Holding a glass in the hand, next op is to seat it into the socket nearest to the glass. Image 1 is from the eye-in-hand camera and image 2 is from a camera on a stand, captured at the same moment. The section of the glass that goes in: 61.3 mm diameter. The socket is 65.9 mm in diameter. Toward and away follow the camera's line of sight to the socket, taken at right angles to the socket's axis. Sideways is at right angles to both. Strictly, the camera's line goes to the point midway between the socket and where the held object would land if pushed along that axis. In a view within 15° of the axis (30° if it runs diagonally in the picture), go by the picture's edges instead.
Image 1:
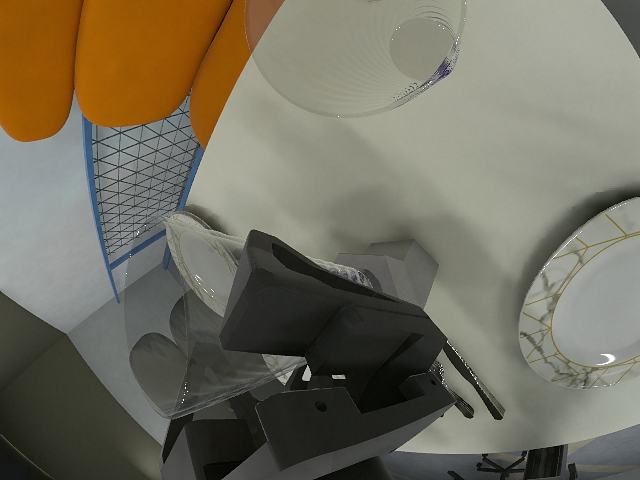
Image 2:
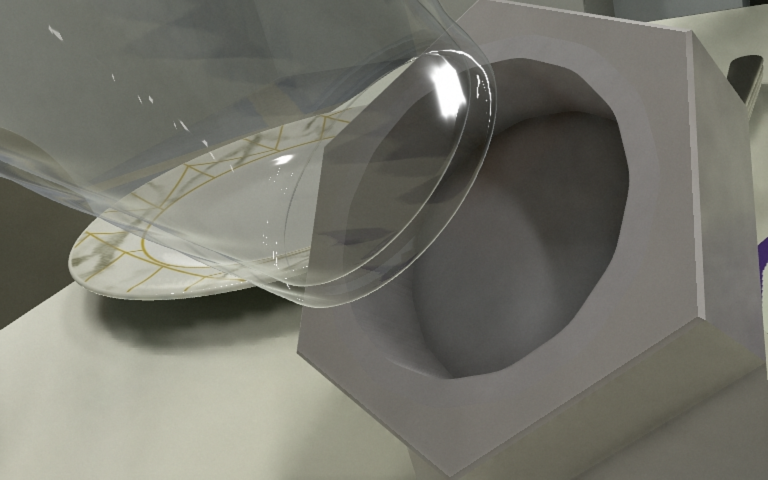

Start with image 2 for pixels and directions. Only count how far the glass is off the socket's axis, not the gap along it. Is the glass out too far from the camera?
Yes
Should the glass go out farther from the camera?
No
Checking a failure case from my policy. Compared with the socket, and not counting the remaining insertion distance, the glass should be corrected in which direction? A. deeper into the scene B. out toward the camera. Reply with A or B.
B
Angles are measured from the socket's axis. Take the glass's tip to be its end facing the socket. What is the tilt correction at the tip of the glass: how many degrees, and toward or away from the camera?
11° away from the camera
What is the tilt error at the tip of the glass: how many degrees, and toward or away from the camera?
11° toward the camera
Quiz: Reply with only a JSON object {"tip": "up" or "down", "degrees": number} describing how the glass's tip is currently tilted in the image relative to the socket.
{"tip": "down", "degrees": 5}
